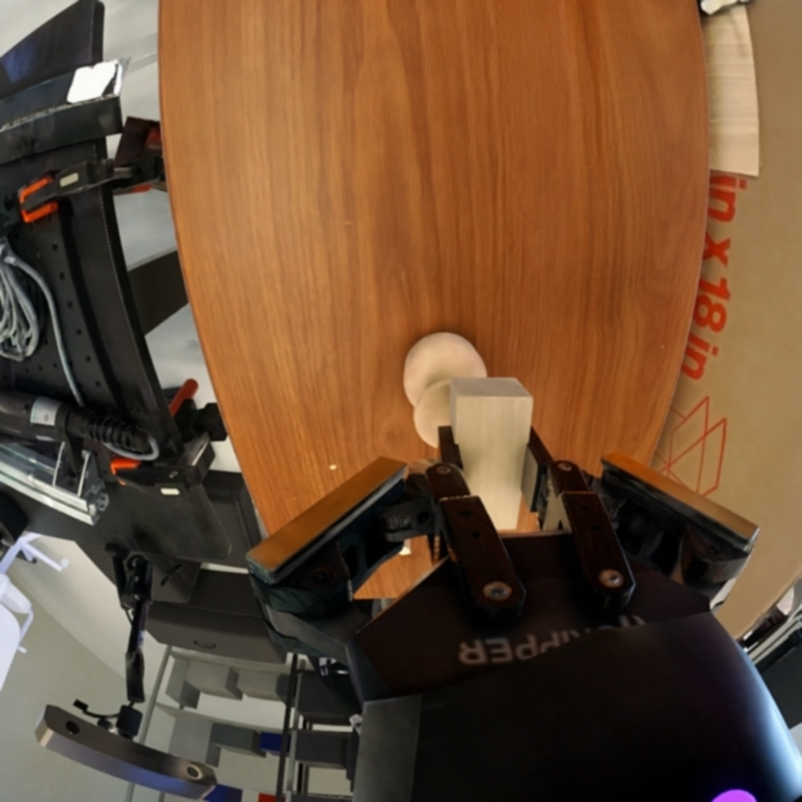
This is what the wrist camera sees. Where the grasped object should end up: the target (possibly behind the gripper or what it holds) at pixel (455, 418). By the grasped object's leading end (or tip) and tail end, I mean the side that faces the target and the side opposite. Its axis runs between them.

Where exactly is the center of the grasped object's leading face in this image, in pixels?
(479, 440)

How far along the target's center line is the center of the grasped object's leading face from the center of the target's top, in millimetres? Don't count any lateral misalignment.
15.8 mm

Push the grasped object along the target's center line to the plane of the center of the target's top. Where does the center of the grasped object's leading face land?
(473, 421)

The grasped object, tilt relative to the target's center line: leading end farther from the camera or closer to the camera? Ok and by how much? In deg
farther, 13 deg

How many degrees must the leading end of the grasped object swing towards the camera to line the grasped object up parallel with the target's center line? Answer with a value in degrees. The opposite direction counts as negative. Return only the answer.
13

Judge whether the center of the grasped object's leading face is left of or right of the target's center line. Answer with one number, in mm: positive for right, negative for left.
8.2

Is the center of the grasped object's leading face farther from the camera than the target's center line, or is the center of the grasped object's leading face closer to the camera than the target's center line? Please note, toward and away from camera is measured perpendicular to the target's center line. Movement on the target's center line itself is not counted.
farther

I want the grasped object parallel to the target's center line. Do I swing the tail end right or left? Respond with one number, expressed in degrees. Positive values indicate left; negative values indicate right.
0
